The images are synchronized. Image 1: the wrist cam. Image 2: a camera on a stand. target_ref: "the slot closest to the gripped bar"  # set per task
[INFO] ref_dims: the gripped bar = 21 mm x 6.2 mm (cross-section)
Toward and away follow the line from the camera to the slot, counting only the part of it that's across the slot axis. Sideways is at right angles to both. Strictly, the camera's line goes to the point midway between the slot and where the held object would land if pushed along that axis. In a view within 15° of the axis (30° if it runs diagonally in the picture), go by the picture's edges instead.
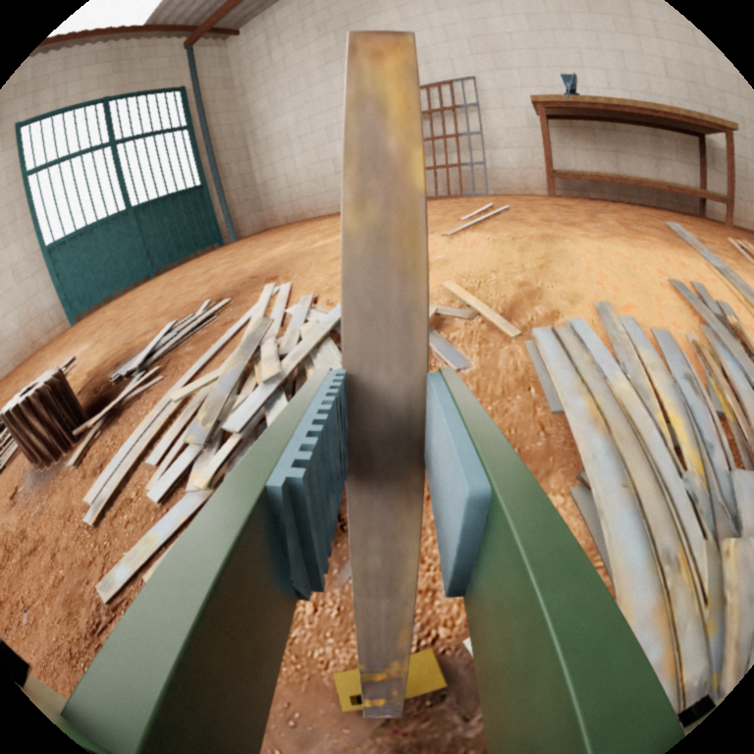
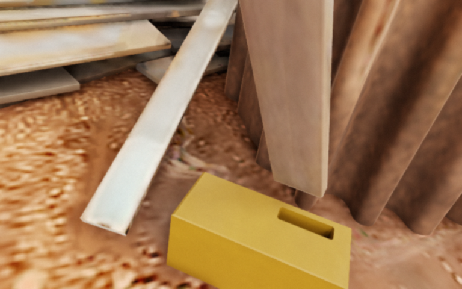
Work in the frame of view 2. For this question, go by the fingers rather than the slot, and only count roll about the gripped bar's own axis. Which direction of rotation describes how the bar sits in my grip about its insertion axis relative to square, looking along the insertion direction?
Counterclockwise
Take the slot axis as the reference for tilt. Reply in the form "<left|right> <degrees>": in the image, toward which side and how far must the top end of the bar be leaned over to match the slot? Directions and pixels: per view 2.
right 12.9
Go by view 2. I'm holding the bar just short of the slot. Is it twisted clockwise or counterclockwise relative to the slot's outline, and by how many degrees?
Clockwise, 11.6 degrees.
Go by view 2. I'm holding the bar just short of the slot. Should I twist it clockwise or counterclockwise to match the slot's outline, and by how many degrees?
Counterclockwise, 11.6 degrees.
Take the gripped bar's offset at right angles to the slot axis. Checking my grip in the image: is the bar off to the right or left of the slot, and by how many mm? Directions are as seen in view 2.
Left, 8.0 mm
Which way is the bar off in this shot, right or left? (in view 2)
It's off to the left.
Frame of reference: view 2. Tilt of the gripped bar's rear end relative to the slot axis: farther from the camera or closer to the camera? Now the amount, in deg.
Closer, 23.0 degrees
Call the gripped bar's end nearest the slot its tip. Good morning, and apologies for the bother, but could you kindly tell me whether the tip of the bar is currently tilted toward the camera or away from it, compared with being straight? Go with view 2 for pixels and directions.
Away
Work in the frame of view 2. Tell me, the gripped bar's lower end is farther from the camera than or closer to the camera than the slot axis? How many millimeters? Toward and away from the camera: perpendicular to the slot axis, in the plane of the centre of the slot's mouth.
Farther, 11.9 mm
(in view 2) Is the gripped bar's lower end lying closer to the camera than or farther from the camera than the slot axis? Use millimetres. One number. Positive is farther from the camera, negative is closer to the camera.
11.9
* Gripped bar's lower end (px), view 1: (382, 713)
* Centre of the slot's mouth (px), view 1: (368, 697)
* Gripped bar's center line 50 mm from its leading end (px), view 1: (383, 677)
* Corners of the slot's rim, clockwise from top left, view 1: (349, 696), (384, 688), (387, 698), (351, 705)
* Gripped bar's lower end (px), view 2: (299, 182)
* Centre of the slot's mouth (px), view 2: (305, 222)
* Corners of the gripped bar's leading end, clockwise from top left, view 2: (279, 168), (327, 185), (321, 198), (272, 179)
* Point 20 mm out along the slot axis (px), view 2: (323, 183)
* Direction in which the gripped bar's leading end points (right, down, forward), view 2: [0.21, 0.63, 0.74]
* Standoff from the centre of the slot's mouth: 7.2 mm
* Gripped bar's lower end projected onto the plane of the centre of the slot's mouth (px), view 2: (294, 195)
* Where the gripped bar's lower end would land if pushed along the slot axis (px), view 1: (385, 712)
